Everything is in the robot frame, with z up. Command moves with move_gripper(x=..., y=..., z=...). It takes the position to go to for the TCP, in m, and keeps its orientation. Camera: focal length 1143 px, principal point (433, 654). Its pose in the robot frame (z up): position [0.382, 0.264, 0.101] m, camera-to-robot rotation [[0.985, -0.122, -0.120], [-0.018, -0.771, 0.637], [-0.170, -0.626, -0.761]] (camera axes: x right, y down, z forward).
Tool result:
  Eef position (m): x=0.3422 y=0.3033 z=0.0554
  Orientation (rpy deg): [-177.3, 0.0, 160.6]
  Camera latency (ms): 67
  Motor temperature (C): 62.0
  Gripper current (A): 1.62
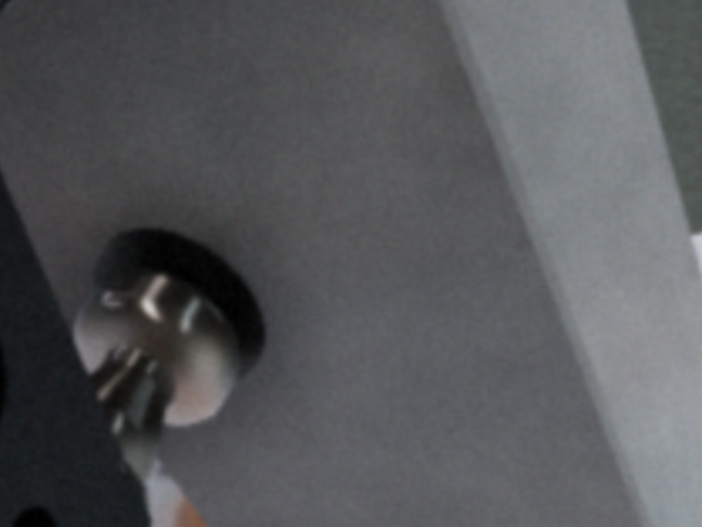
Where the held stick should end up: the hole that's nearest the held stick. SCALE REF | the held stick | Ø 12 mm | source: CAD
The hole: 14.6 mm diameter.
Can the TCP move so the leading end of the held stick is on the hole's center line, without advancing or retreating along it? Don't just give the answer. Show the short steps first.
Now at x=0.3422 y=0.3033 z=0.0554
Move by x=-0.0018 y=0.0006 z=-0.0015
x: 0.3422 - 0.0018 = 0.3404
y: 0.3033 + 0.0006 = 0.3039
z: 0.0554 - 0.0015 = 0.0539
So: move_gripper(x=0.3404, y=0.3039, z=0.0539)

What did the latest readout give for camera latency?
67 ms

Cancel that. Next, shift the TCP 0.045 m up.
move_gripper(x=0.3422, y=0.3033, z=0.1004)
